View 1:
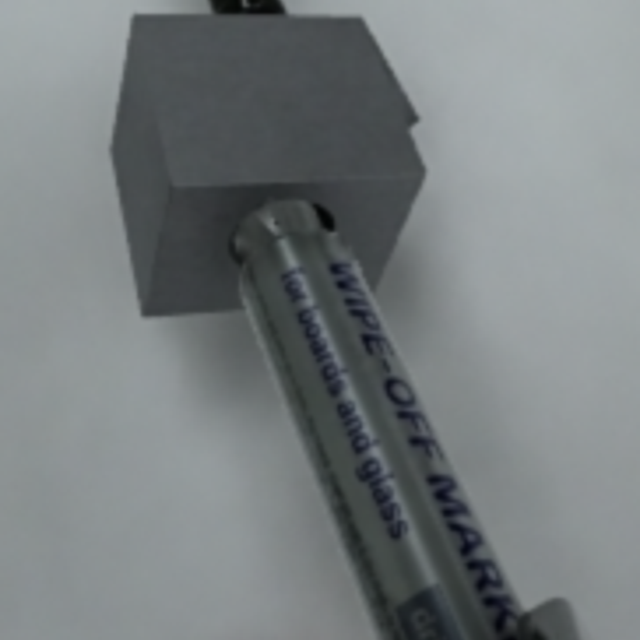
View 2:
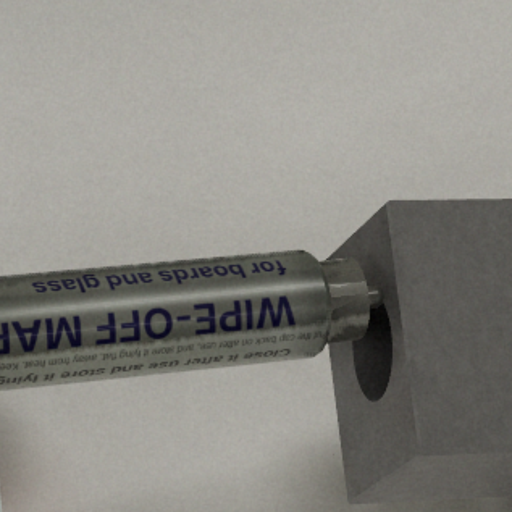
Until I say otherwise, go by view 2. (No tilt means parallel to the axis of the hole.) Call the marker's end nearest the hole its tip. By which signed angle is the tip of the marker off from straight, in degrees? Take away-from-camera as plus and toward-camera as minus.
+4°
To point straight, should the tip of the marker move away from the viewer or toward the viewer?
toward
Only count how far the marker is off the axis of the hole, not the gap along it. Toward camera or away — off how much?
9.5 mm toward the camera.
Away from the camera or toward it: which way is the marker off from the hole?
toward
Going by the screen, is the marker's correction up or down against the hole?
The correction is down on the screen.
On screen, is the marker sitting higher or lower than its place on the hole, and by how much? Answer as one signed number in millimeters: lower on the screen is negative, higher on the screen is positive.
+8.8 mm
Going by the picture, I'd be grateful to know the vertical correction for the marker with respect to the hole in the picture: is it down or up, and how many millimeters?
Down, 8.8 mm
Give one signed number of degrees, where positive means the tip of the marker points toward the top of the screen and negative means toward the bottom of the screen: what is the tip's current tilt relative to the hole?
4
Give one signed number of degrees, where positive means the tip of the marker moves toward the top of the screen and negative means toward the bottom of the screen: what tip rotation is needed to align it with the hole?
-4
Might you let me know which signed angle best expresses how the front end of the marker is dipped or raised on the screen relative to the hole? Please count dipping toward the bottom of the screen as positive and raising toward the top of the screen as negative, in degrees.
-4°
